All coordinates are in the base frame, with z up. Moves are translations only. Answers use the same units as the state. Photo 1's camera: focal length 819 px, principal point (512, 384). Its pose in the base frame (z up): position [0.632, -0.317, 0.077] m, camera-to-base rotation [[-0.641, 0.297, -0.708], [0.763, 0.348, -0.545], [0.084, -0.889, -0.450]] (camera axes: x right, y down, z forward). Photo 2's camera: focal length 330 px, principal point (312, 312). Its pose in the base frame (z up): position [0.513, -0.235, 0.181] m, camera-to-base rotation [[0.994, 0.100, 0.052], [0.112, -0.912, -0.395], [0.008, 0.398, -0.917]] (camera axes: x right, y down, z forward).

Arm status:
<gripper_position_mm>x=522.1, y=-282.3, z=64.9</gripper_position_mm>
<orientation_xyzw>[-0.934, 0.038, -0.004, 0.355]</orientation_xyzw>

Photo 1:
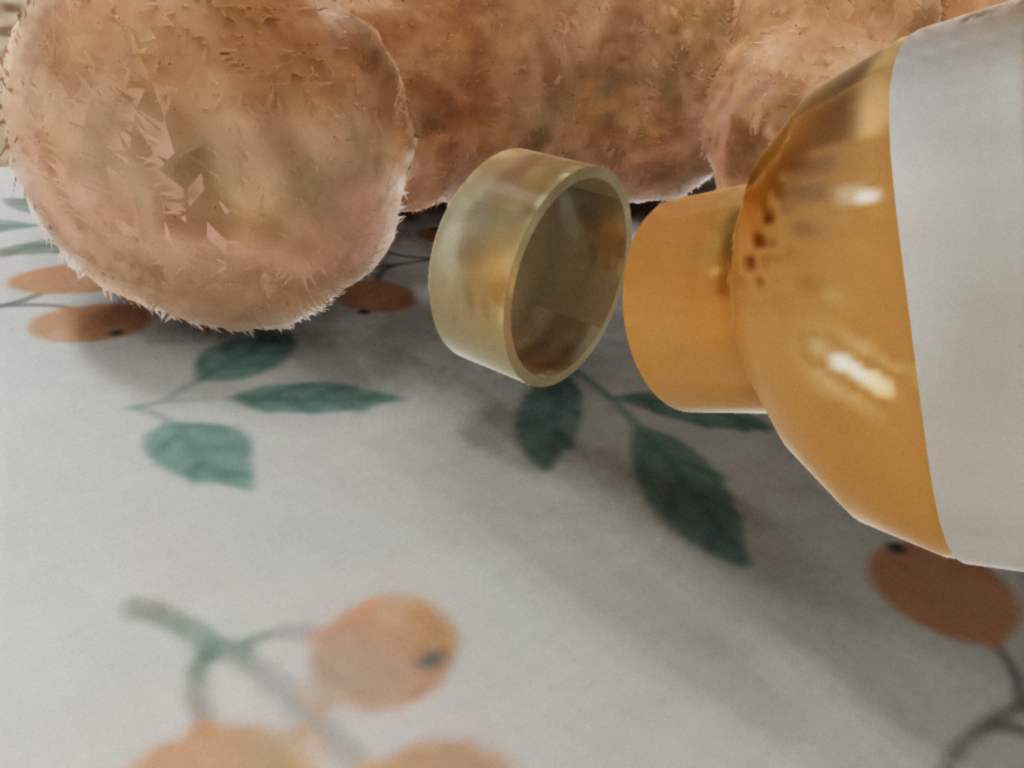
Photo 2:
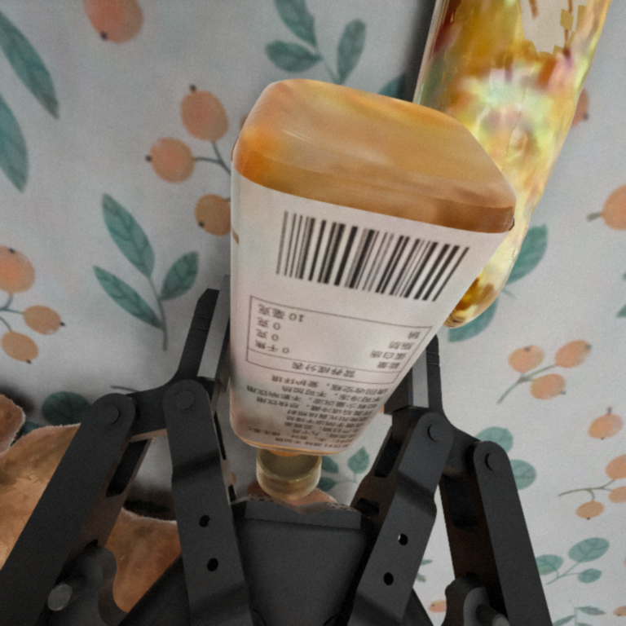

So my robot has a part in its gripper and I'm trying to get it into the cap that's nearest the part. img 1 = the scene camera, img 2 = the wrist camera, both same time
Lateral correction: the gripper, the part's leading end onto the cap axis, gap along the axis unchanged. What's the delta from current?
x=2.2, y=0.1, z=-1.3
